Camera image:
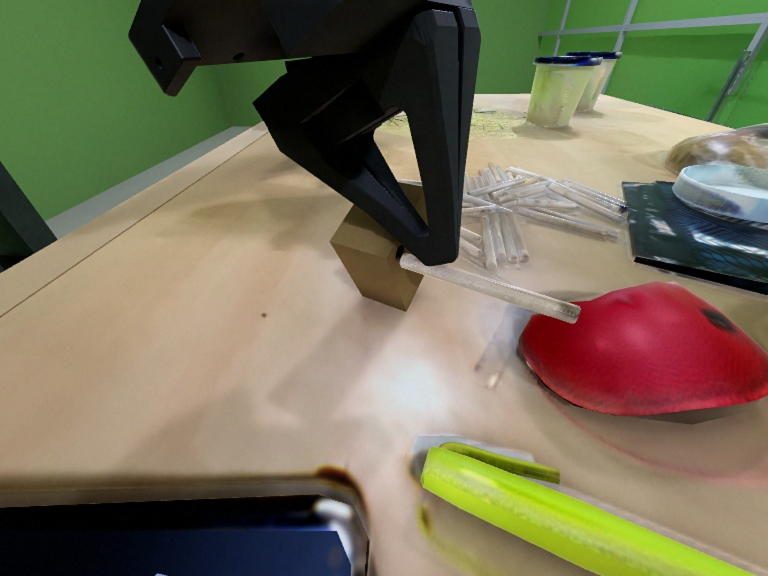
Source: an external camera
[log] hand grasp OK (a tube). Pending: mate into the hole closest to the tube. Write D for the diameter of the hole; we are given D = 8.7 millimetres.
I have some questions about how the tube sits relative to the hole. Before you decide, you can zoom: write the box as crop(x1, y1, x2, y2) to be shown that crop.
crop(370, 220, 480, 330)
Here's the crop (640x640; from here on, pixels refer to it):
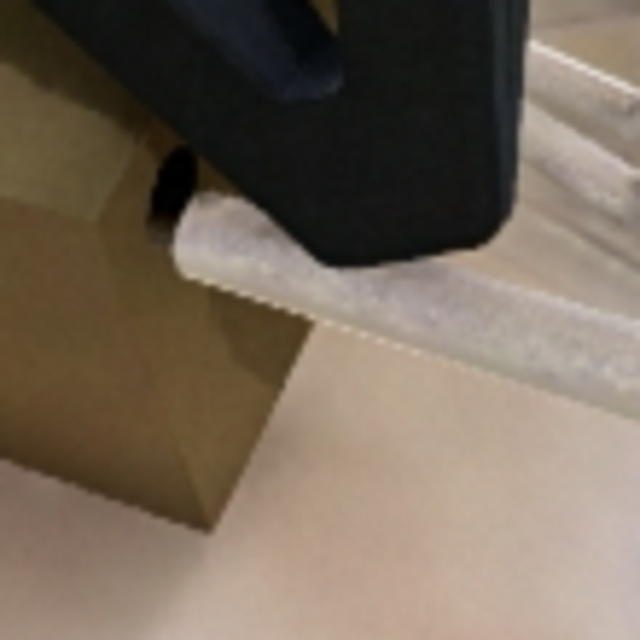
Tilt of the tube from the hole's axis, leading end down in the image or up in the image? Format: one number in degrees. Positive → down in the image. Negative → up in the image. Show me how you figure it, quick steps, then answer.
Leading end at (190, 231)
30 mm back along its center line: (561, 349)
If it were straight, that would be at (563, 340)
The difference has a component of 9.4 px down in the image
At about 13.97 px/mm, that's 9.4 / 13.97 = 0.7 mm
Its rear end leans asin(0.7 / 30) = 1° that way, so its leading end points up in the image
=> -1
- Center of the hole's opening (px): (172, 196)
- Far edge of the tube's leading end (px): (205, 235)
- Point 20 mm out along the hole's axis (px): (409, 264)
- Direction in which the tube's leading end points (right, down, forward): [-0.87, -0.32, 0.38]
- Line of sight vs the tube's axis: 69°
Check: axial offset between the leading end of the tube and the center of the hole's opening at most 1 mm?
No
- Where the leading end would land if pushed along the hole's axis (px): (158, 221)
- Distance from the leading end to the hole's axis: 2.6 mm
